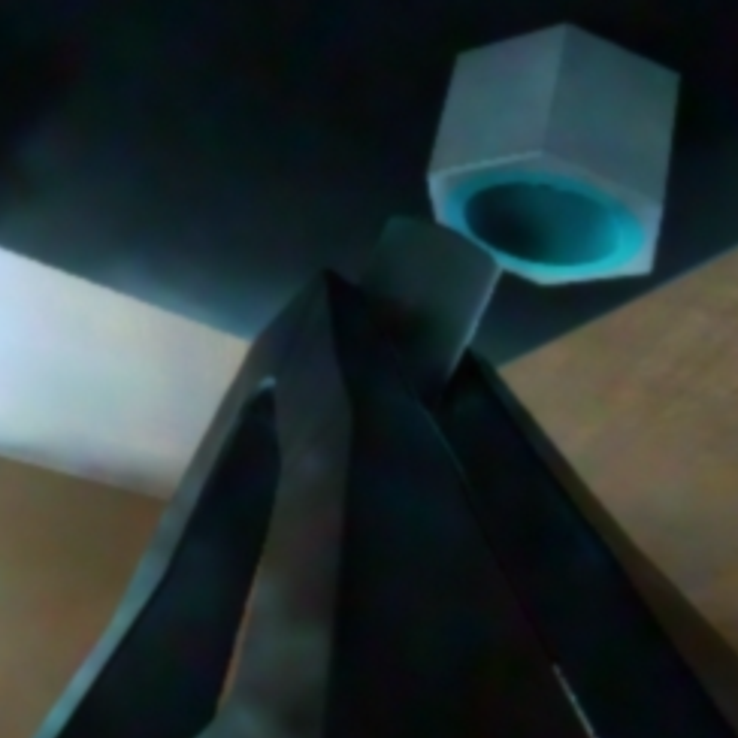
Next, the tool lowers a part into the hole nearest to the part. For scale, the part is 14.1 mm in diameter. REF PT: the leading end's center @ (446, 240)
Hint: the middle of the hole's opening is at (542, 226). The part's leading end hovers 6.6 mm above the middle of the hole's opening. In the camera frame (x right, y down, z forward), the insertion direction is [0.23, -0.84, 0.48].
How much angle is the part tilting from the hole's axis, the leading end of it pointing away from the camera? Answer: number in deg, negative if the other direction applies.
-14
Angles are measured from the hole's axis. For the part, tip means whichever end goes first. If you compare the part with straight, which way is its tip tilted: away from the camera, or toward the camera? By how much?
Toward the camera, 14 degrees
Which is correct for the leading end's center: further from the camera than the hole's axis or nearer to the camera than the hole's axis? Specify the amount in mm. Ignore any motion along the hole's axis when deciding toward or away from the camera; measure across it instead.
nearer, 3.7 mm
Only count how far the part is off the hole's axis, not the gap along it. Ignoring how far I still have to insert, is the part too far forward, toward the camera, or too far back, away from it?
It's too far forward.
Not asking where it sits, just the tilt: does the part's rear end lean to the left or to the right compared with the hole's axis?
left
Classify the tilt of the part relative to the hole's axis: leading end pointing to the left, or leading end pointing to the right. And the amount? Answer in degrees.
right, 12°
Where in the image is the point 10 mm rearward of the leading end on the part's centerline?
(410, 319)
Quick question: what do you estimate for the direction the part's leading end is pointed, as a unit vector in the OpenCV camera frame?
[0.43, -0.87, 0.23]
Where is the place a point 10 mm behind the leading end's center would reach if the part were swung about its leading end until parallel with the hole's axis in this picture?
(428, 318)
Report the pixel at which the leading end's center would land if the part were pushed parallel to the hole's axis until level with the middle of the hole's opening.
(458, 192)
